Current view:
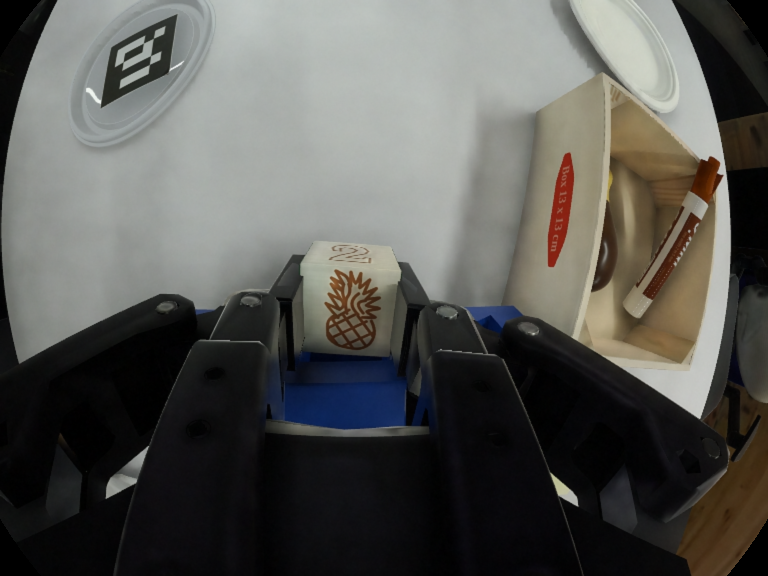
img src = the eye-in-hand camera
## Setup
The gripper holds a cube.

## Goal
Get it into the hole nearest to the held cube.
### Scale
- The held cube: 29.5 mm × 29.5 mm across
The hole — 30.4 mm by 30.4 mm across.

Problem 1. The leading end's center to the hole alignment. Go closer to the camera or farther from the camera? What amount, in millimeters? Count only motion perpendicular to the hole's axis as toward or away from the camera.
Farther, 0.1 mm

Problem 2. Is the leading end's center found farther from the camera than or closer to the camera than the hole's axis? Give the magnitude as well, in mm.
Closer, 0.1 mm
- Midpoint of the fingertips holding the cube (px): (348, 284)
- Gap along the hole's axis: 1.7 mm

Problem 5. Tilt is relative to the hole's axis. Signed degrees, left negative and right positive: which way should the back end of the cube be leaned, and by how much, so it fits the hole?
-3.9°

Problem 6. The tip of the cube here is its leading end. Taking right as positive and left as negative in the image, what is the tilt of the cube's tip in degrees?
-3.9°
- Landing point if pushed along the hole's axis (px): (346, 336)
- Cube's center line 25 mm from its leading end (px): (350, 266)
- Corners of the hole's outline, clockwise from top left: (307, 316), (381, 315), (392, 360), (299, 361)
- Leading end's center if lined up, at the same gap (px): (345, 332)
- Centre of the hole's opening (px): (345, 336)
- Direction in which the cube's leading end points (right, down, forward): [-0.11, 0.93, 0.36]

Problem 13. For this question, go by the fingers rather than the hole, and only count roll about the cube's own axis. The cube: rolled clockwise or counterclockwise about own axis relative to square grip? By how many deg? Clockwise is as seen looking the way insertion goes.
Clockwise, 0.8°
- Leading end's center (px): (346, 332)

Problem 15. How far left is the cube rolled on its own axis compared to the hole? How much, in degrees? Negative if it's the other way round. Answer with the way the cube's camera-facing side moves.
2.6
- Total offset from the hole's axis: 0.4 mm
